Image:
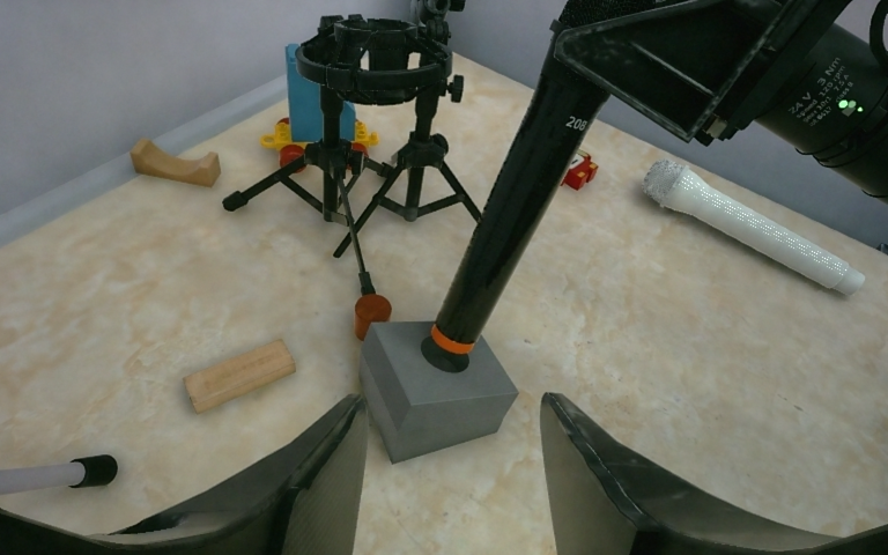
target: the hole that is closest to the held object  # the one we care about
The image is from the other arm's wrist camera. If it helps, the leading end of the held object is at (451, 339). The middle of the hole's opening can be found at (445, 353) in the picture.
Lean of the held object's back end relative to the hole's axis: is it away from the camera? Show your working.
If it were straight, the held object would be seen about 53° from end-on
It's seen about 57° from end-on
Its back end leans 57 - 53 = 4° away from the camera, so its leading end points toward the camera
Answer: Yes

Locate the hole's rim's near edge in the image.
(437, 368)

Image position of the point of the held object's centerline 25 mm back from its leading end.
(465, 311)

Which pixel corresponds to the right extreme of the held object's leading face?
(471, 349)

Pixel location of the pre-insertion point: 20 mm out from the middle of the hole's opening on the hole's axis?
(455, 333)

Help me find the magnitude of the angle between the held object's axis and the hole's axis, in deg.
4
